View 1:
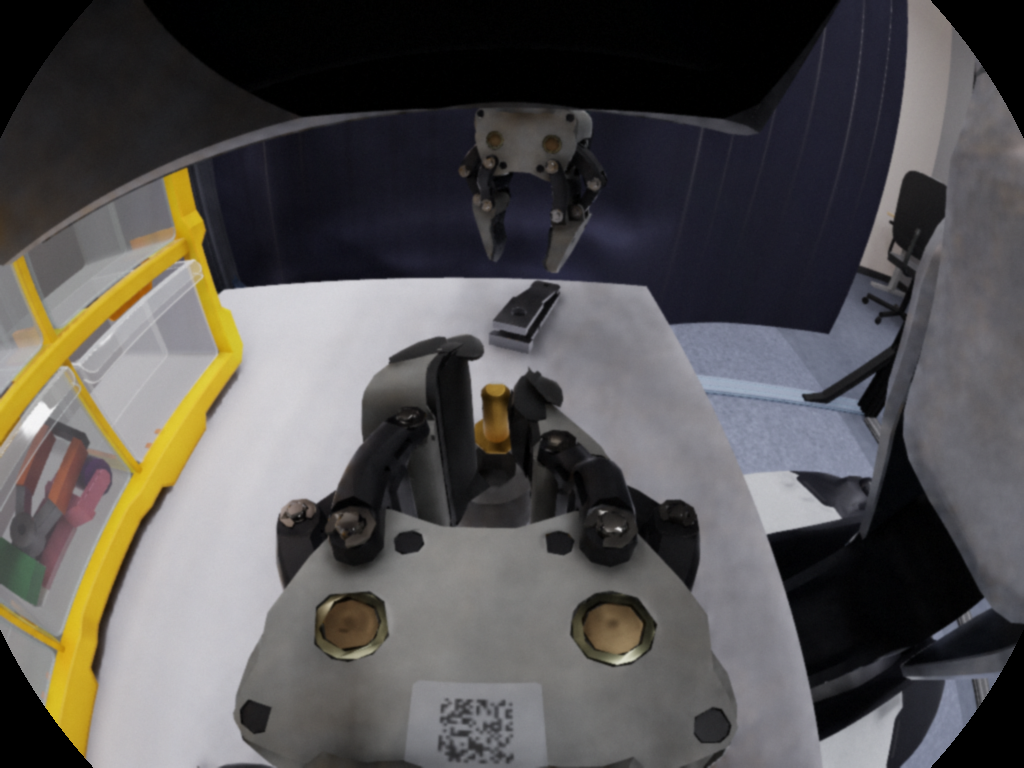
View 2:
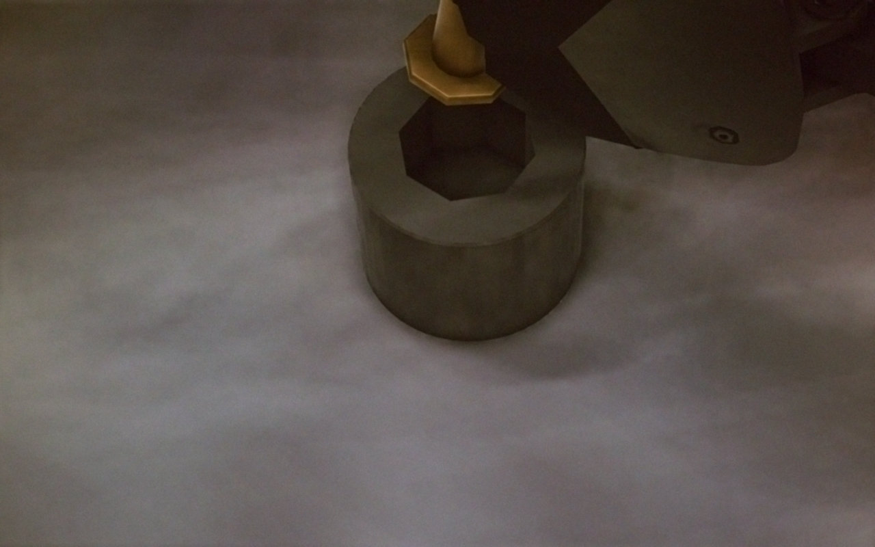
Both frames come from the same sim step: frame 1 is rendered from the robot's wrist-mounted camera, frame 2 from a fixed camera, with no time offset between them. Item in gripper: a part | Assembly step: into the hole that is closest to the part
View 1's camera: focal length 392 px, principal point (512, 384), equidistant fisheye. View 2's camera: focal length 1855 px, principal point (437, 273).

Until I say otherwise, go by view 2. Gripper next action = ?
Swing the part's back end 10° left, pivoting on its bottom. Move the part 0.0025 m toward the camera. Then guide it straight in.
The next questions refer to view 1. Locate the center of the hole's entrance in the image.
(490, 465)
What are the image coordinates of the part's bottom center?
(496, 435)
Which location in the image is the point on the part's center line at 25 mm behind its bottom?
(495, 396)
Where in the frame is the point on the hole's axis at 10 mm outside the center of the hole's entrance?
(490, 450)
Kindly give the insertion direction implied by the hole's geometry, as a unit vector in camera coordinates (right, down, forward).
[-0.03, 0.76, 0.65]
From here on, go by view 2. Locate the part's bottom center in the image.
(459, 62)
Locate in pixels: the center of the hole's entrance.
(466, 143)
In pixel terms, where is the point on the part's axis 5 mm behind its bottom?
(463, 43)
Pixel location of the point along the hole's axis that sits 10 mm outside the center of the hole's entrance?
(465, 109)
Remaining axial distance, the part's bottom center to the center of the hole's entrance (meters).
0.0196 m
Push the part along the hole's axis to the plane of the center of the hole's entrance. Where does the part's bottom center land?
(462, 132)
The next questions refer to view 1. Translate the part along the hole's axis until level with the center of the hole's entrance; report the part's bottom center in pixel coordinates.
(496, 464)
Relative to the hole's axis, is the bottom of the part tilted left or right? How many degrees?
Right, 1°
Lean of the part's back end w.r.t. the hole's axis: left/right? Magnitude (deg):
Left, 1°
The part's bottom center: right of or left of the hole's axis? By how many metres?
Right, 0.0026 m
